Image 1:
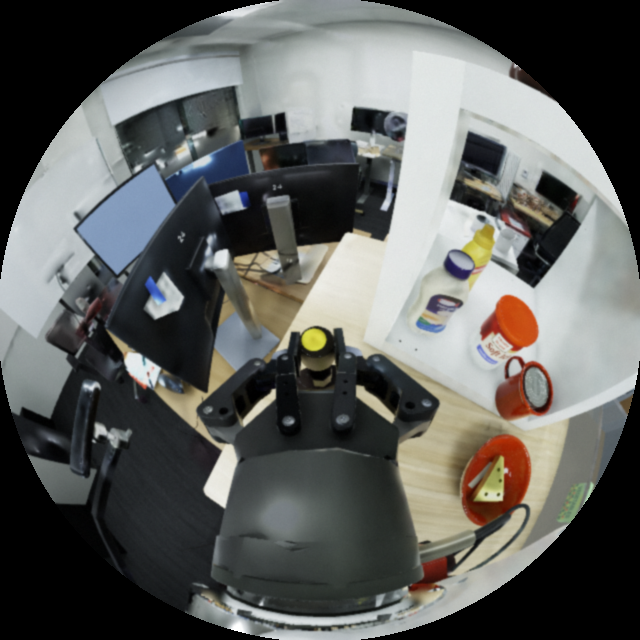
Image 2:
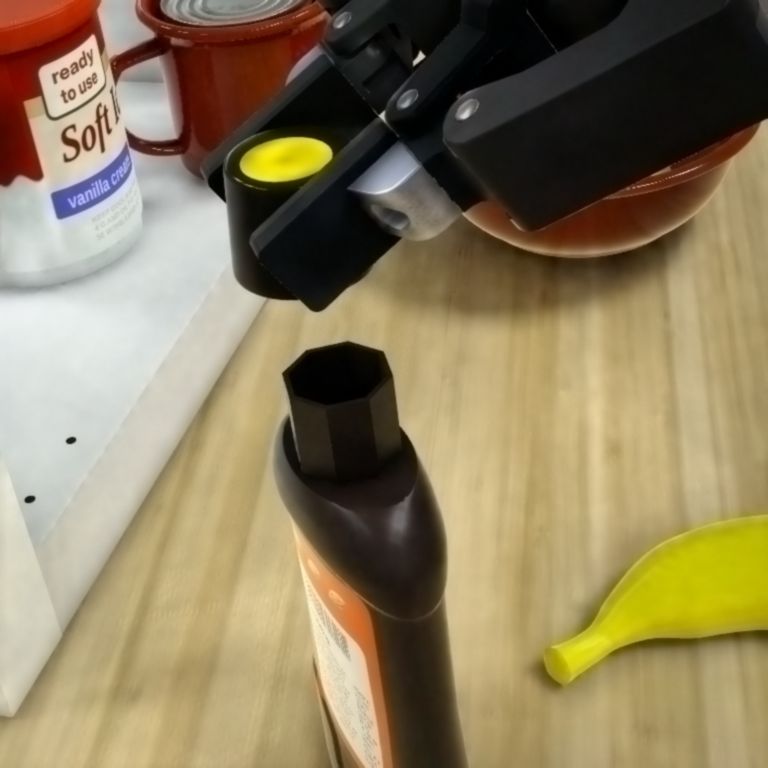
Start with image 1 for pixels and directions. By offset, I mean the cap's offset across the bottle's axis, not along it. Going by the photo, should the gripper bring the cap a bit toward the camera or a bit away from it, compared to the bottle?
A bit toward the camera, 3.2 mm.

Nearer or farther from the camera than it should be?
farther

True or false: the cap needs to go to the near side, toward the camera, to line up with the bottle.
True
